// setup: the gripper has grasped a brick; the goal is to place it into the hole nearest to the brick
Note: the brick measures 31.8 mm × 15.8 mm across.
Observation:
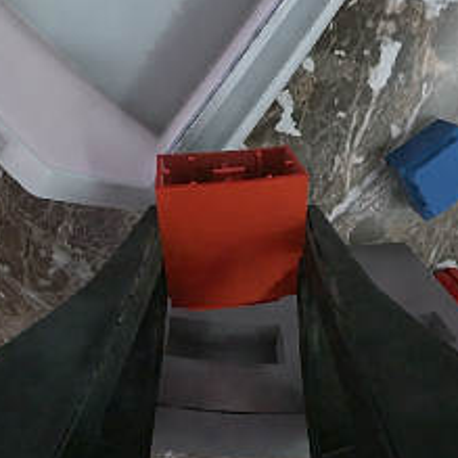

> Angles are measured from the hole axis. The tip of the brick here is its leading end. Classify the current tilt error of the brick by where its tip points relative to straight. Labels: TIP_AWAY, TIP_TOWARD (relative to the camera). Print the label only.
TIP_AWAY
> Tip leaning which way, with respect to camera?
Away from the camera.
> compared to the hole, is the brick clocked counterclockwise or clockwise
counterclockwise
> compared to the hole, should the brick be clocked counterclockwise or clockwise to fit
clockwise
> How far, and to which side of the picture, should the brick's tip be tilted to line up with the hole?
6° to the left
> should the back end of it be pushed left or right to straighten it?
right
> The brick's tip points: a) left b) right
b
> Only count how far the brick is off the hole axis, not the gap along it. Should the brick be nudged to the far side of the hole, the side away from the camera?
Yes
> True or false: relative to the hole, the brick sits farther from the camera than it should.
False
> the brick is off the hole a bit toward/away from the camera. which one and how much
toward, 5.7 mm
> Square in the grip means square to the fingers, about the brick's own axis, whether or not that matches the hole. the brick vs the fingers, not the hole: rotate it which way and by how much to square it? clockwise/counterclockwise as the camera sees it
clockwise, 10°
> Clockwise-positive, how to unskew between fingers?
+10°
